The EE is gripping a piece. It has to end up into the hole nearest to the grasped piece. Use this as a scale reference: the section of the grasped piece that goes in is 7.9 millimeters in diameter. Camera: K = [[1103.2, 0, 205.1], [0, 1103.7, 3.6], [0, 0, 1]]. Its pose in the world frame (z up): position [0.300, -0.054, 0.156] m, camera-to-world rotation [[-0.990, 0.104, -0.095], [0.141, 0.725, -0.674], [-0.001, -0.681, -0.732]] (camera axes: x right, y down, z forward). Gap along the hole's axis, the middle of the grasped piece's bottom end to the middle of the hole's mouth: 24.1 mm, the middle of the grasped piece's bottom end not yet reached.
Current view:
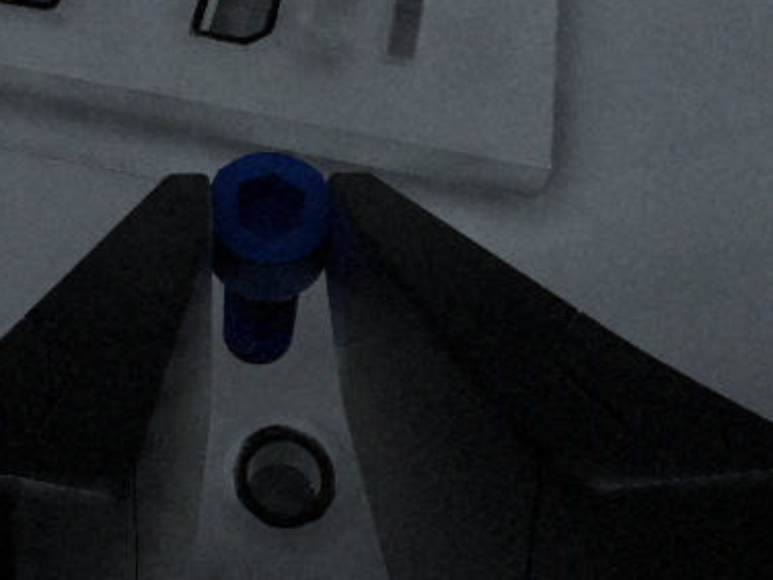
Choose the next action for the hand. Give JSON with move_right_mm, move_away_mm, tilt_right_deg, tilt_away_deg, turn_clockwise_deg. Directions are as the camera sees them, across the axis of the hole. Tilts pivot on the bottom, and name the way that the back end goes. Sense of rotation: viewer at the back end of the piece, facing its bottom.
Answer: {"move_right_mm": 4.8, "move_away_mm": -6.6, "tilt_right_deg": -1, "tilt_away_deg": 2, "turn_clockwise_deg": 0}
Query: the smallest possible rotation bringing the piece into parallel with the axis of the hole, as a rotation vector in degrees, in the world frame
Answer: [2, 0, 0]
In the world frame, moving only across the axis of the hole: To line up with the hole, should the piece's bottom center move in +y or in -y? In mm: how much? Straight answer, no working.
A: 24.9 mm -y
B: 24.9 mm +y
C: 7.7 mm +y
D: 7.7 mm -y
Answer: C
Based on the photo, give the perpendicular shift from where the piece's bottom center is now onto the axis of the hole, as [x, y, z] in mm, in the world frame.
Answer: [-2.8, 7.7, 0.0]
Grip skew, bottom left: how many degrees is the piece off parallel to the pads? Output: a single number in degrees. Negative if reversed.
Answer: 0.0
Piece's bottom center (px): (257, 332)
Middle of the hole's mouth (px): (284, 475)
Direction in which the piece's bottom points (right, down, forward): [-0.01, 0.66, 0.75]
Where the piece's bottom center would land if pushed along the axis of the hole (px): (251, 418)
